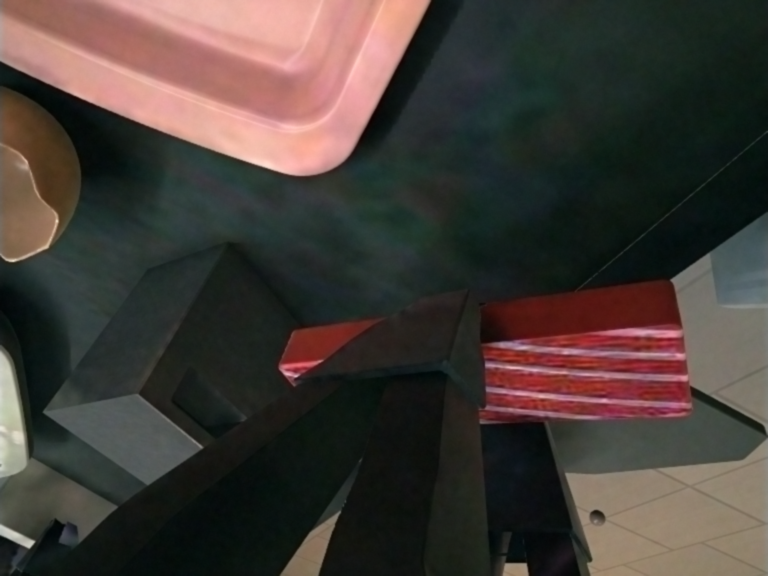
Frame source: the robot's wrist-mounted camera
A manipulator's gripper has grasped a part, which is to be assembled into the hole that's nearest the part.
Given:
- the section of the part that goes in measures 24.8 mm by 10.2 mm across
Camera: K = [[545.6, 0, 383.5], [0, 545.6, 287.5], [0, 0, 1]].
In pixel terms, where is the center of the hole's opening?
(213, 411)
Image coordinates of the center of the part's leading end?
(311, 381)
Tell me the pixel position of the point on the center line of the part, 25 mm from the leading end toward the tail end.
(412, 372)
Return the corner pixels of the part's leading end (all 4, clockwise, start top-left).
(291, 328), (342, 394), (330, 430), (274, 366)
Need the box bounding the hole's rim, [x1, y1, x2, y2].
[169, 364, 250, 455]
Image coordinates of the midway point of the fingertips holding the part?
(470, 356)
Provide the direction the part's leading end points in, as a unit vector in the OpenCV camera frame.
[-0.89, 0.14, 0.44]
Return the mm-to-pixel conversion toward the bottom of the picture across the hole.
3.9
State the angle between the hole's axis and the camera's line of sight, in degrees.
44
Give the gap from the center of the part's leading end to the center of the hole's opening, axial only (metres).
0.0348
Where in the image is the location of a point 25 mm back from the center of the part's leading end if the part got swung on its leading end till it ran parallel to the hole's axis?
(410, 364)
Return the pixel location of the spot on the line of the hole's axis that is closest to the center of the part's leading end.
(322, 393)
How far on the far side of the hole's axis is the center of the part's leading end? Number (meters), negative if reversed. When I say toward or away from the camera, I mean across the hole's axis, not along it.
-0.0037
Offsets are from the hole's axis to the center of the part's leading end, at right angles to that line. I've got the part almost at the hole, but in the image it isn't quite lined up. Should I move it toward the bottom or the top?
bottom
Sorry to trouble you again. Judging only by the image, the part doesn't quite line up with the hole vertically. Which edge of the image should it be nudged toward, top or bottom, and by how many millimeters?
Bottom, 3.2 mm
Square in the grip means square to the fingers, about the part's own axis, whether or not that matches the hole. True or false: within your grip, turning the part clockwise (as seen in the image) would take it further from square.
False
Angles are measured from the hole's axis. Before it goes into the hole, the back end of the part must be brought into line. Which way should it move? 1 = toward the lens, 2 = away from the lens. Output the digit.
1
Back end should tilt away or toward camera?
toward
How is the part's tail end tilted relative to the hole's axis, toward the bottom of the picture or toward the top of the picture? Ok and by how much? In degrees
4° down
